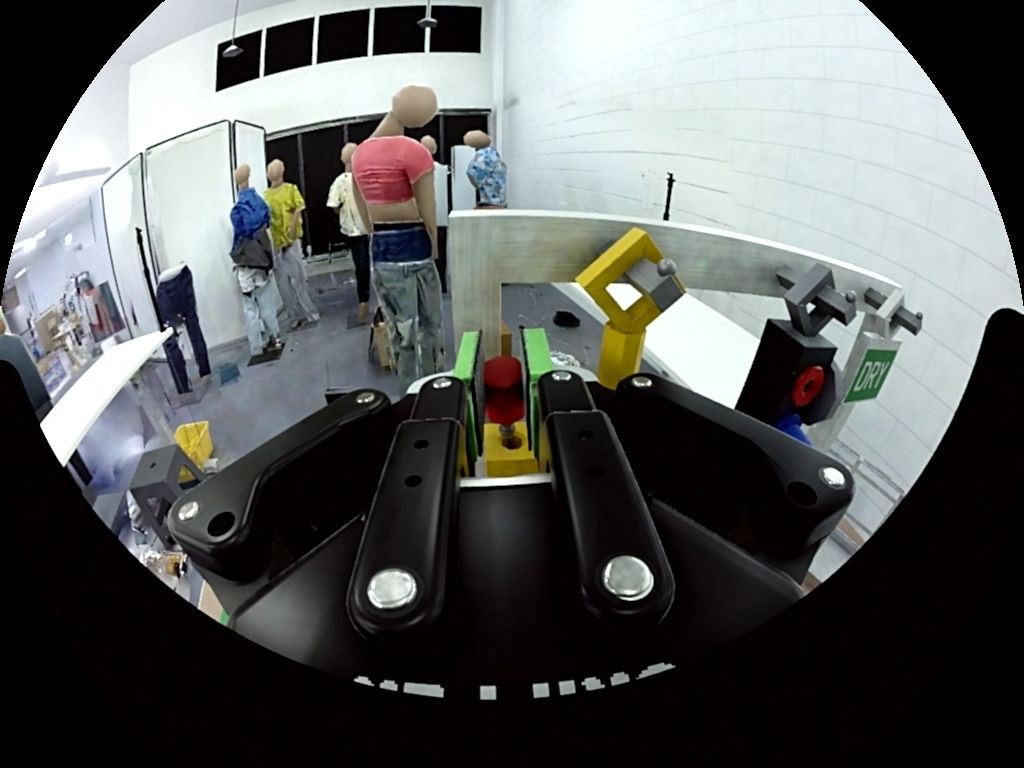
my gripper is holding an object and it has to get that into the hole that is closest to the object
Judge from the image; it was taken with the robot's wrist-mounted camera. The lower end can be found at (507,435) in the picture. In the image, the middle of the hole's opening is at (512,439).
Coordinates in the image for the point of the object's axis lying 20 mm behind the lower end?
(505,404)

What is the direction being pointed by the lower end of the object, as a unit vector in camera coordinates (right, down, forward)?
[0.05, 0.71, 0.71]

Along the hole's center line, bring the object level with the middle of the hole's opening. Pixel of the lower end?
(507,440)

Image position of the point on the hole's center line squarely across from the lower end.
(512,435)

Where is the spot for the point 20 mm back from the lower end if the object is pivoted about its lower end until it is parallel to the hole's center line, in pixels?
(508,397)

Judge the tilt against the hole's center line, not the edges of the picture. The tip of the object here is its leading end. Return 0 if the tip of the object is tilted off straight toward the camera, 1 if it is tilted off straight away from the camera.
1

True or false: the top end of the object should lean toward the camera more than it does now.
False

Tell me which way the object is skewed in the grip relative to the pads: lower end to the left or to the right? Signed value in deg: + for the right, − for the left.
1.3

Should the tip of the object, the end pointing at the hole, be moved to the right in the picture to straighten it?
No

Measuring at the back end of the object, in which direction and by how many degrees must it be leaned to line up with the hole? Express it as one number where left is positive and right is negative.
-3.4°
